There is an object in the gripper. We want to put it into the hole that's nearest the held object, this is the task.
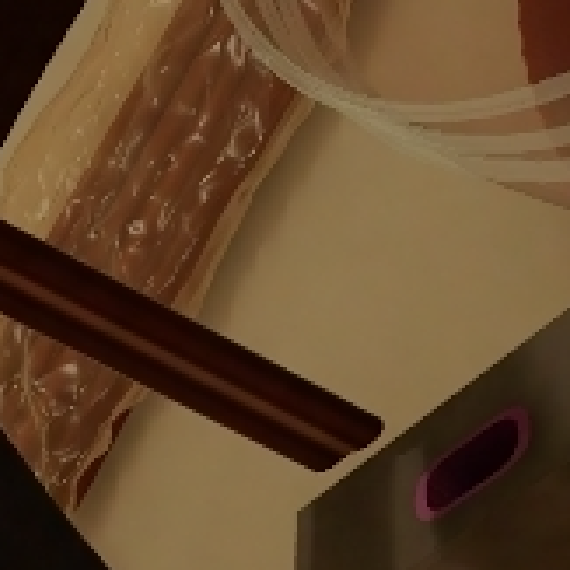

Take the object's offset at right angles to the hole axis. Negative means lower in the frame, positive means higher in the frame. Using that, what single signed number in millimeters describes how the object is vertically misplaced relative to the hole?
-3 mm
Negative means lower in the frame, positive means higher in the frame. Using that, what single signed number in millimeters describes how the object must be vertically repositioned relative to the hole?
+3 mm
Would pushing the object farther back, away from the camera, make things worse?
Yes
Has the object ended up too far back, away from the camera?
Yes
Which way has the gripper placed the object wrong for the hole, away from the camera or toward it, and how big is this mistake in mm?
Away from the camera, 7 mm.
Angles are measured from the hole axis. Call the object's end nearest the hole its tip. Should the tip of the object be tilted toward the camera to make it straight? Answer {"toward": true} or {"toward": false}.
{"toward": true}
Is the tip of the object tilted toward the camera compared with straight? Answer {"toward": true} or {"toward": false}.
{"toward": false}
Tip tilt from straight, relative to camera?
11° away from the camera.
